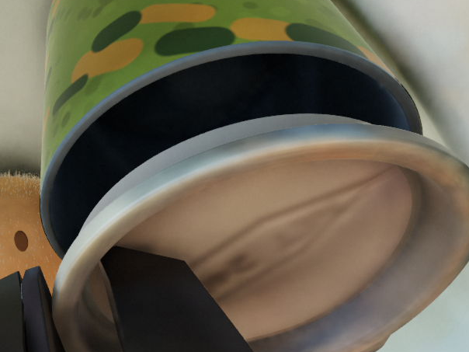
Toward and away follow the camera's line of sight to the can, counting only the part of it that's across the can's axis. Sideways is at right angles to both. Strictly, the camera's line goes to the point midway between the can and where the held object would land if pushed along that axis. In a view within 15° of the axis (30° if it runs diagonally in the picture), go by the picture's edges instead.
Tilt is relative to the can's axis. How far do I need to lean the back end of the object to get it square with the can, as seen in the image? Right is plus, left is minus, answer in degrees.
-4°

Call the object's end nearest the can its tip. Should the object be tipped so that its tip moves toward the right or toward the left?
Its tip should move toward the right.

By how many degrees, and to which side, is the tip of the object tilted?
4° to the left

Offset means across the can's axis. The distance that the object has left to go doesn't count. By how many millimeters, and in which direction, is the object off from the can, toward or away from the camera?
4.7 mm away from the camera

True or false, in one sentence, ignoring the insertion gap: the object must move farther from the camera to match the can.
False, it must not move farther from the camera.
